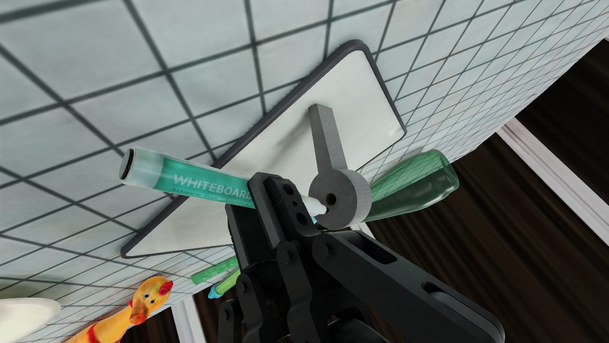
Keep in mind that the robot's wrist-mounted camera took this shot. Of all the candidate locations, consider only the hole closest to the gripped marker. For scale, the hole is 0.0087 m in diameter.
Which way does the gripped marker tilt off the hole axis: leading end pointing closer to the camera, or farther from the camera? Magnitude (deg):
1.4° closer
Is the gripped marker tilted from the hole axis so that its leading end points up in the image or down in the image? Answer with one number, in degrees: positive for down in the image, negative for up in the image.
15.2
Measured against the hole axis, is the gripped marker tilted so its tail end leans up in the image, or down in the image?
up
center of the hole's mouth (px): (330, 199)
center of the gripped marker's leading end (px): (329, 211)
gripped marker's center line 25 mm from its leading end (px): (304, 205)
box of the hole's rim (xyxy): [326, 193, 335, 205]
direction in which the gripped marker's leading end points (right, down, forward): [0.69, 0.25, 0.68]
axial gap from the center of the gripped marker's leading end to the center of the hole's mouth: 3.4 mm
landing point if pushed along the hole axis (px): (332, 210)
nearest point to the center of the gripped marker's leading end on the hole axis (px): (328, 199)
